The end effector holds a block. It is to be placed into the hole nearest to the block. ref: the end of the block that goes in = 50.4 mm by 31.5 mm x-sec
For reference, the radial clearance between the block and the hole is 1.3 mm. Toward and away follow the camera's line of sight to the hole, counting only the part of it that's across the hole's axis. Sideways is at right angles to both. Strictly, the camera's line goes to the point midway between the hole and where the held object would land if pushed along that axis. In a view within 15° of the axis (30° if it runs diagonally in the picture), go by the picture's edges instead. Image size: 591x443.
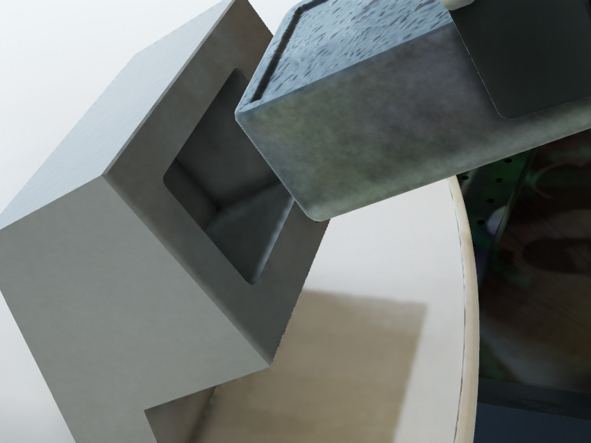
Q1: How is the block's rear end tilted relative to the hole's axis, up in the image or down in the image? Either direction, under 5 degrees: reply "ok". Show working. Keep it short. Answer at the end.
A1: Leading end at (295, 113)
30 mm back along its center line: (406, 66)
If it were straight, that would be at (401, 58)
The difference has a component of 8.6 px down in the image
At about 4.66 px/mm, that's 8.6 / 4.66 = 1.8 mm
Its rear end leans asin(1.8 / 30) = 3° that way, so its leading end points up in the image
So: ok

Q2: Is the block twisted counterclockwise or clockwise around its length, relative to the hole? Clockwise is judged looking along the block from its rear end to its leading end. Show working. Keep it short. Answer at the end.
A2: Across its leading end, its midline runs from (257, 60) to (329, 162)
Matched to the hole, that would run from (258, 58) to (329, 165)
So it's rolled about 3° counterclockwise
So: Counterclockwise

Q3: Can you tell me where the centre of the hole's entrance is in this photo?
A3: (244, 171)

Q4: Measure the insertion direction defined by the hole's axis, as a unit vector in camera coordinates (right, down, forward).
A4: [-0.80, 0.31, 0.51]

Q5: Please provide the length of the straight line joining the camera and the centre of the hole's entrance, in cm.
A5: 23.9 cm

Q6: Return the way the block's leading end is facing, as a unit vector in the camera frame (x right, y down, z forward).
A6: [-0.83, 0.26, 0.49]

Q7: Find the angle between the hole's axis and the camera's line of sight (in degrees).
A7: 56 degrees

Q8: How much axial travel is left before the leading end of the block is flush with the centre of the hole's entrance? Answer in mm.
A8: 20.8 mm

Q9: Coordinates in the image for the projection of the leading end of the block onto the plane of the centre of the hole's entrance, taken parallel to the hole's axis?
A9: (229, 147)
